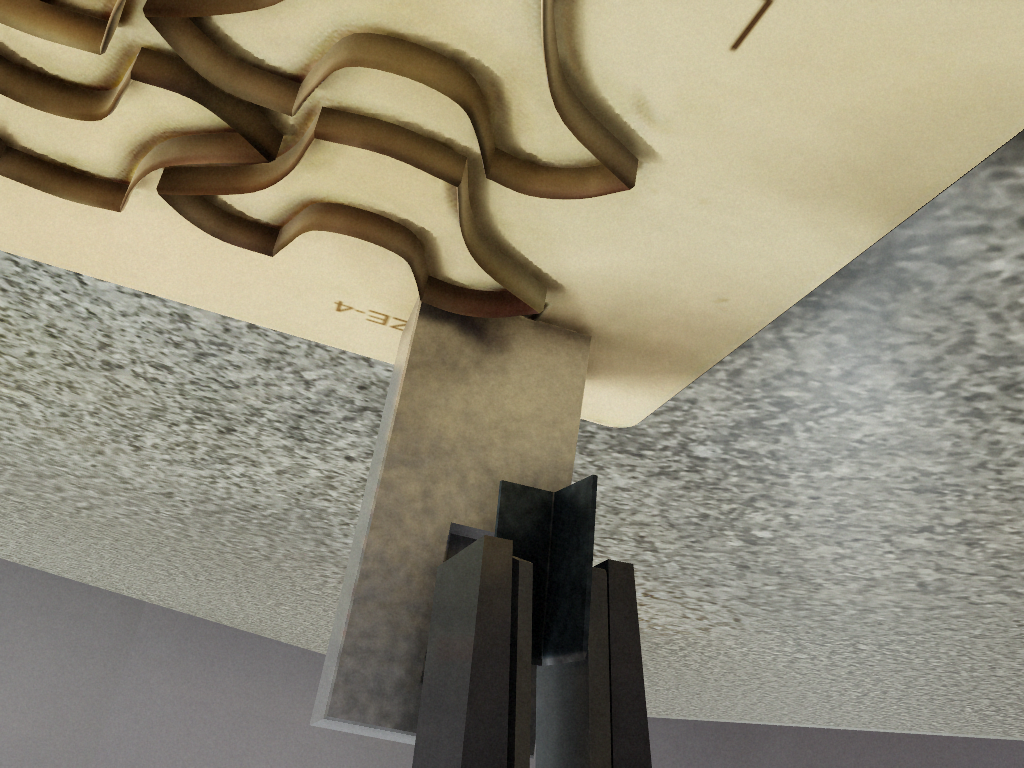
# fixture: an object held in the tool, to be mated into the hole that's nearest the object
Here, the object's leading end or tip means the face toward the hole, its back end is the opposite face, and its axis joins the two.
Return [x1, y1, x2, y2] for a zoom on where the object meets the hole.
[310, 378, 700, 768]
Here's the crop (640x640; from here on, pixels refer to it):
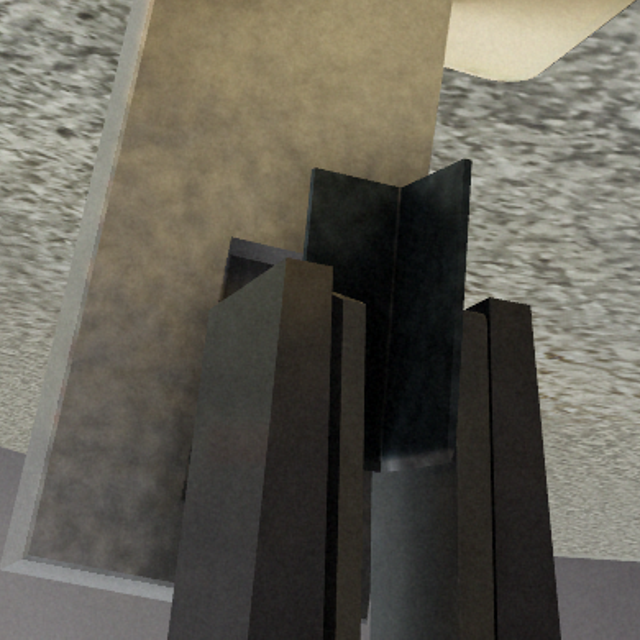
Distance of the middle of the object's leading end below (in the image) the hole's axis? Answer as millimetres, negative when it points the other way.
0.4
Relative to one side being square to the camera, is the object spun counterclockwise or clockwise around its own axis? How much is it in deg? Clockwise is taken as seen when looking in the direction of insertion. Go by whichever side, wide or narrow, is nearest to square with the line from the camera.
26° clockwise
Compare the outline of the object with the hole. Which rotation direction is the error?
Counterclockwise
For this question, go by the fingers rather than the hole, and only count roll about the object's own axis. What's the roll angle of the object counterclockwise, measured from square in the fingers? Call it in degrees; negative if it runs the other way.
-1
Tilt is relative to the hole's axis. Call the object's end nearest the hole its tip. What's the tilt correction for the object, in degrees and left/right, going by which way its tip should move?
9° right
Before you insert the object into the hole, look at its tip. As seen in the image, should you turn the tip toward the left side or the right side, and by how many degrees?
The right side, 9 degrees
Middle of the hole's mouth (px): (264, 376)
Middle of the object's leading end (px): (346, 318)
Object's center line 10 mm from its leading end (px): (402, 299)
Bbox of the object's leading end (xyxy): [282, 169, 404, 473]
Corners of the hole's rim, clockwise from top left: (231, 236), (341, 262), (299, 524), (180, 500)
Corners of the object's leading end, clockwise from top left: (311, 169), (404, 191), (383, 473), (282, 458)
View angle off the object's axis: 28°
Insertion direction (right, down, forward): [-0.29, 0.37, 0.89]
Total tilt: 10°
